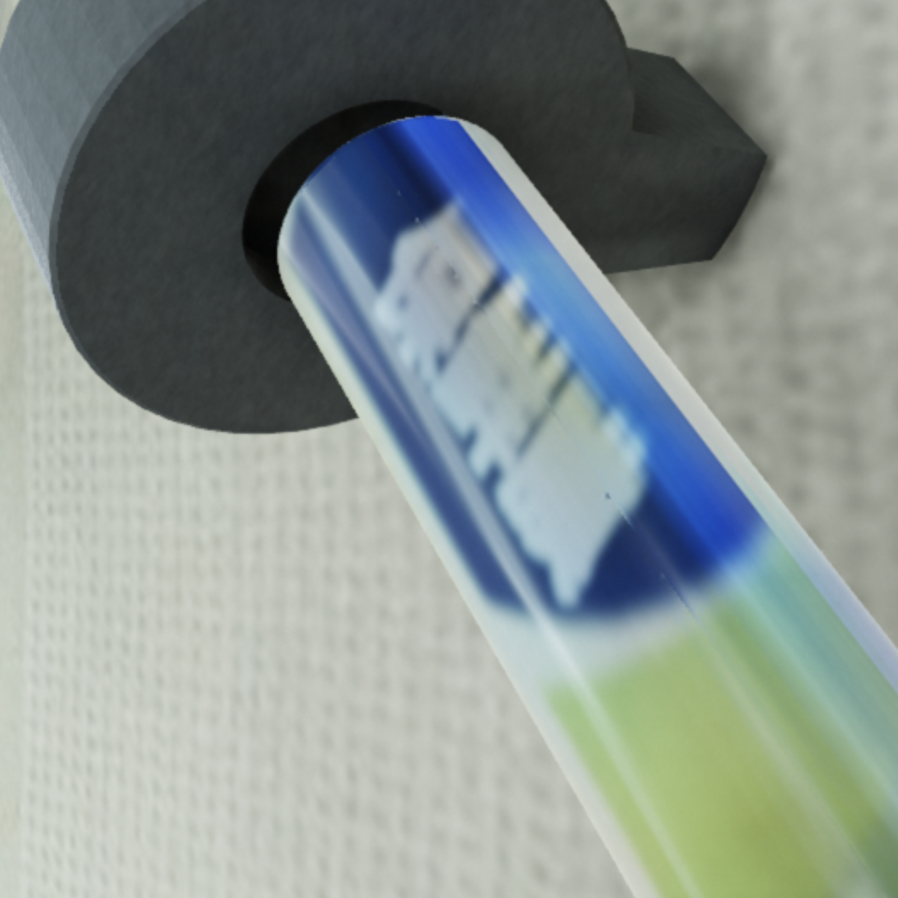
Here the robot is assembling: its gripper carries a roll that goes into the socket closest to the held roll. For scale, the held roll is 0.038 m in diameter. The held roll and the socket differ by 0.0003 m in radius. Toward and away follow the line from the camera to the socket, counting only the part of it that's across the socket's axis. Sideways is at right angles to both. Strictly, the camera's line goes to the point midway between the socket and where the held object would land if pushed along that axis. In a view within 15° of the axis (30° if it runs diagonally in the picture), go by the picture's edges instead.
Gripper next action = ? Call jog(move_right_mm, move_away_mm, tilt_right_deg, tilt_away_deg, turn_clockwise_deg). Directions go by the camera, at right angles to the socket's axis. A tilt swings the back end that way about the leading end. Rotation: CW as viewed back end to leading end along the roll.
jog(-3.1, 3.1, 0, 1, 0)
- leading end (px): (395,220)
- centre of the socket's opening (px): (362,208)
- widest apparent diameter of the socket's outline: 254 px
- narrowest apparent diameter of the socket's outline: 181 px
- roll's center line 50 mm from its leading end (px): (553,454)
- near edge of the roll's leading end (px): (341,138)
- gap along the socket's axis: 9 mm
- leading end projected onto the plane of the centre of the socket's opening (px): (371,185)
